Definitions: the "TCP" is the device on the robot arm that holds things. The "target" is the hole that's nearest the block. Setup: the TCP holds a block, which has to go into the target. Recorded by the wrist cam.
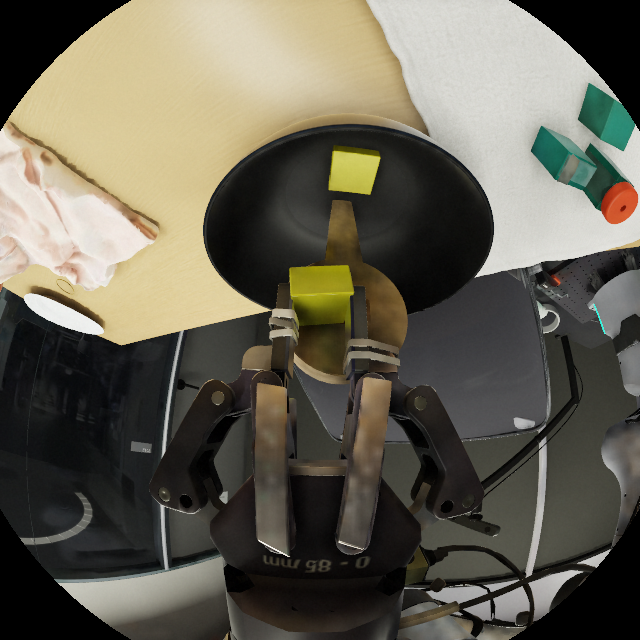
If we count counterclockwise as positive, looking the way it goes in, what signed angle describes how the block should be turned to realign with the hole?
-7°

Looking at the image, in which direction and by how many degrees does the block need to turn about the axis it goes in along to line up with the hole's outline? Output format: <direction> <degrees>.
clockwise 7

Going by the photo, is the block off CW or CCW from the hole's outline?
It's off 7° CCW.

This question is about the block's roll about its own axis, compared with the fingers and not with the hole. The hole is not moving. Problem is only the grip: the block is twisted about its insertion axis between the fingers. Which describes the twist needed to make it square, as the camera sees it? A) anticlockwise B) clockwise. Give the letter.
B

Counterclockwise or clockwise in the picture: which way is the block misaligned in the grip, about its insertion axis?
counterclockwise

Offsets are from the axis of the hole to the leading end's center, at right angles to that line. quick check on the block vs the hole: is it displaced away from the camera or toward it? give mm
toward the camera, 6 mm

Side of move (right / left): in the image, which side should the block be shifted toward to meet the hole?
Right

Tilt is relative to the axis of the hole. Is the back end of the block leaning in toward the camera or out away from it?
away

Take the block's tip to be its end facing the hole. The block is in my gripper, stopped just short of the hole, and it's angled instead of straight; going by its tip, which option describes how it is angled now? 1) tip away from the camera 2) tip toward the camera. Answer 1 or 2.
2
